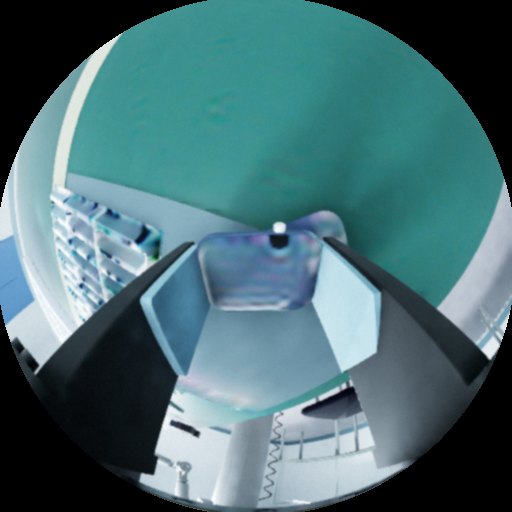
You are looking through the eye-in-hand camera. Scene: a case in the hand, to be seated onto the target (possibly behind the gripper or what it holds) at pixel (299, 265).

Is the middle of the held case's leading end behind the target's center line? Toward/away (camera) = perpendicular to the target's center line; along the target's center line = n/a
no
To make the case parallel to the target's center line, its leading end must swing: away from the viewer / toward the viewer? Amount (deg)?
away, 5.4 degrees
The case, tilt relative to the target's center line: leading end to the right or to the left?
left
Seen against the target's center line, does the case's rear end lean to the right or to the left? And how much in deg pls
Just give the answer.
right, 9.3 degrees
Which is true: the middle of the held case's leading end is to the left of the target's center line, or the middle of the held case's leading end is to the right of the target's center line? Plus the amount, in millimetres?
left, 16.0 mm
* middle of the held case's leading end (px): (259, 268)
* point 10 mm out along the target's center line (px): (300, 277)
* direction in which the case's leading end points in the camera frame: [0.00, -0.49, 0.87]
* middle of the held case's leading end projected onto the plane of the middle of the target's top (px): (262, 259)
